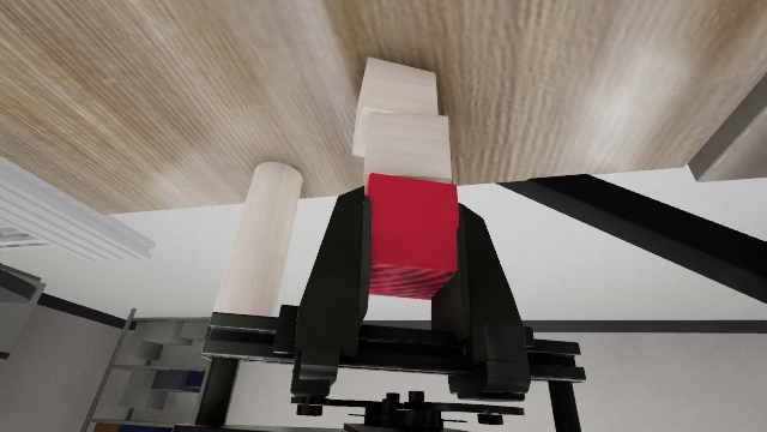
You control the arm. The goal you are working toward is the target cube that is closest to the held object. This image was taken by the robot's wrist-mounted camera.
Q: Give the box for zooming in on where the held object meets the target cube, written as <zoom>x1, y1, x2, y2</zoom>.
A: <zoom>300, 100, 530, 330</zoom>
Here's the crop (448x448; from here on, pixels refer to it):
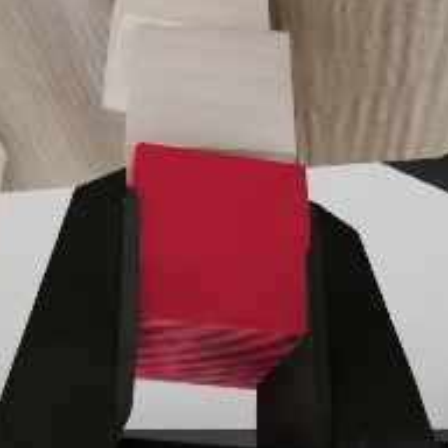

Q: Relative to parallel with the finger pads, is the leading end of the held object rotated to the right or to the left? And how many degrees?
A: 0 deg

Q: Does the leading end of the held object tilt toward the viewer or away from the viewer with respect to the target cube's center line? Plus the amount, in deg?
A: toward, 1 deg

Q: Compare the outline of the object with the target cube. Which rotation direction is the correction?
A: Counterclockwise

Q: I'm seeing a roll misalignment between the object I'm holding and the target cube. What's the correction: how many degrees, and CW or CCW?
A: 10° CCW

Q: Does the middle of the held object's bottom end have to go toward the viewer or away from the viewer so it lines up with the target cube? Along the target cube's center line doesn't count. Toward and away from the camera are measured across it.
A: away

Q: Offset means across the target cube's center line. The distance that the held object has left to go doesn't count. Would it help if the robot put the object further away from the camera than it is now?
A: Yes
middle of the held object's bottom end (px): (203, 199)
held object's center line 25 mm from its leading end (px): (201, 331)
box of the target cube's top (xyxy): [122, 144, 298, 239]
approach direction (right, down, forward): [0.05, -0.86, 0.51]
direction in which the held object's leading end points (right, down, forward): [0.04, -0.87, 0.49]
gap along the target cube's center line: 4.5 mm
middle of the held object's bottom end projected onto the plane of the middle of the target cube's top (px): (203, 178)
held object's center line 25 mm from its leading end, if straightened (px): (200, 330)
